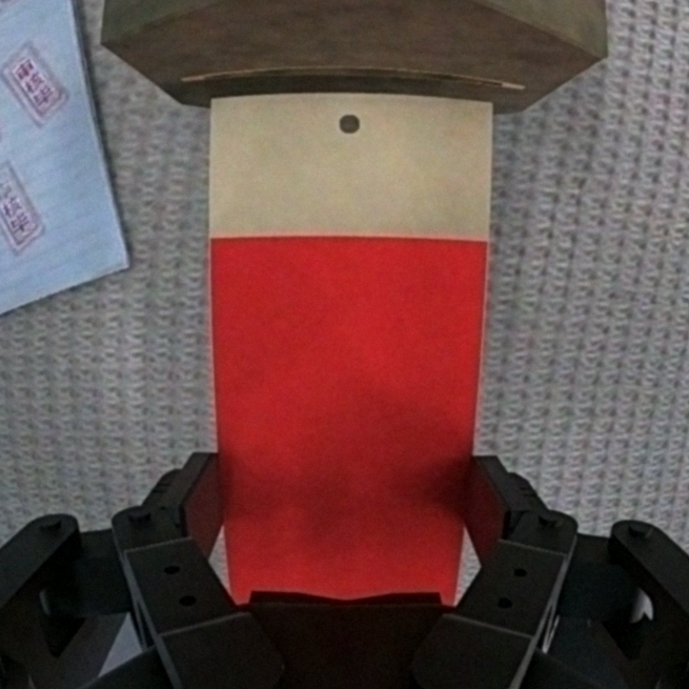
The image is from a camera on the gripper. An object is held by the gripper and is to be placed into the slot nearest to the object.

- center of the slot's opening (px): (353, 71)
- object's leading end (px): (352, 92)
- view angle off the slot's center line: 73°
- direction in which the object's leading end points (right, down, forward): [0.02, -0.95, -0.32]
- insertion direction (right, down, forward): [0.02, -0.95, -0.32]
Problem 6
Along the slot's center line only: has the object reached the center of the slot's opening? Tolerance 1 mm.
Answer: no
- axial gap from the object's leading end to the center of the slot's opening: 5.3 mm
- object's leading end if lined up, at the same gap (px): (352, 91)
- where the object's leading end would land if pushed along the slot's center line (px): (352, 73)
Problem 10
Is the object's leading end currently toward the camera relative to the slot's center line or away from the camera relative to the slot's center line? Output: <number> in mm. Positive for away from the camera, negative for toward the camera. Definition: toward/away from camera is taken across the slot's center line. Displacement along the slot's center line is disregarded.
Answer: 1.6
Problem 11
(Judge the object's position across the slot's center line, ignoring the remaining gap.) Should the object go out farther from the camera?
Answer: No
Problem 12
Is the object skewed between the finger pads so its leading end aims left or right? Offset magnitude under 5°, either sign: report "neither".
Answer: neither
